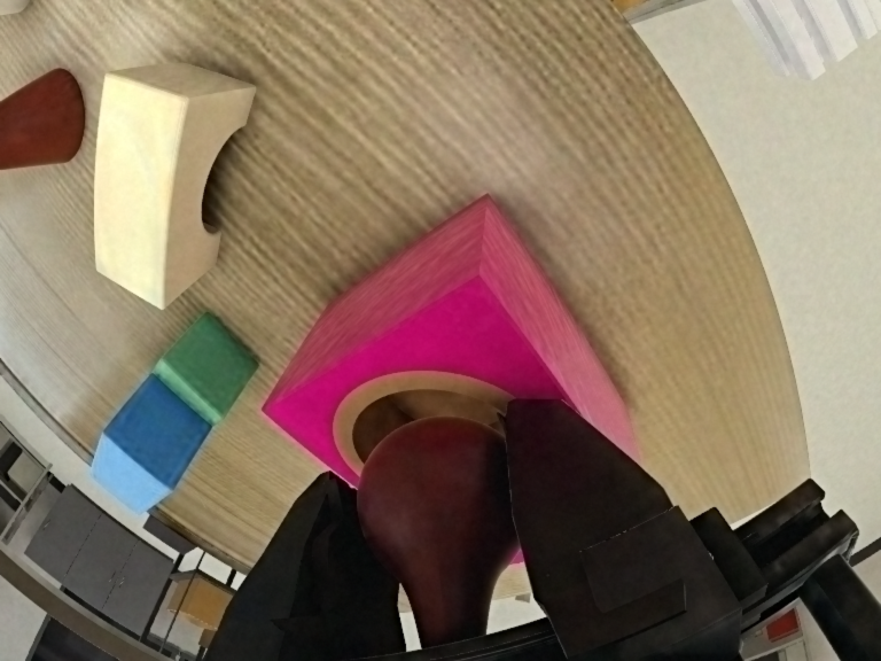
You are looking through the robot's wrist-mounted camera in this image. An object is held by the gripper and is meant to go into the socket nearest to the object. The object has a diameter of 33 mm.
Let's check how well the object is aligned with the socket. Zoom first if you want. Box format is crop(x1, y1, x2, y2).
crop(250, 170, 720, 640)
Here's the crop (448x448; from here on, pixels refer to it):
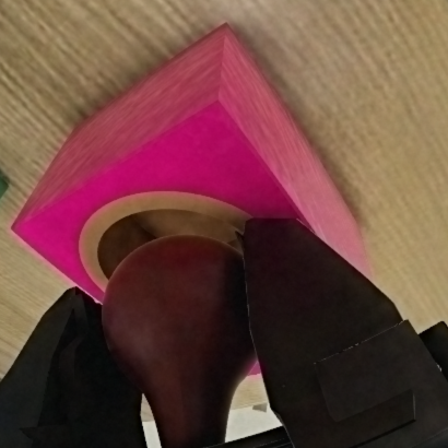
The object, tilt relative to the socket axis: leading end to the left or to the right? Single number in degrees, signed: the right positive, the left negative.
-8
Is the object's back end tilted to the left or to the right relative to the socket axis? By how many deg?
right, 8 degrees
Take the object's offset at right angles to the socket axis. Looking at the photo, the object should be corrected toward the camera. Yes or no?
No
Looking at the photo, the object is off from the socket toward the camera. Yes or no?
Yes
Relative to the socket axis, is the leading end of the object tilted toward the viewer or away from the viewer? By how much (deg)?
away, 12 degrees
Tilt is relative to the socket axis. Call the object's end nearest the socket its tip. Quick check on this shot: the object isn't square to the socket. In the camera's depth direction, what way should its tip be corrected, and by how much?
Toward the camera, 12°
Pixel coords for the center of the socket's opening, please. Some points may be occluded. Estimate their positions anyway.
(179, 270)
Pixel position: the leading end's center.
(184, 285)
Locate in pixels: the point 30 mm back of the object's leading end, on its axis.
(190, 407)
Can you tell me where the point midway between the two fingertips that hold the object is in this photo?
(186, 300)
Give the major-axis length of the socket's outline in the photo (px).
169 px
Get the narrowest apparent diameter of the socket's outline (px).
104 px
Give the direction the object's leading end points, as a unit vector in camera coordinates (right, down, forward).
[-0.03, -0.41, 0.91]
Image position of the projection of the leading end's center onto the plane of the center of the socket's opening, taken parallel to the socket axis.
(186, 270)
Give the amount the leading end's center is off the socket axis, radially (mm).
1.7 mm
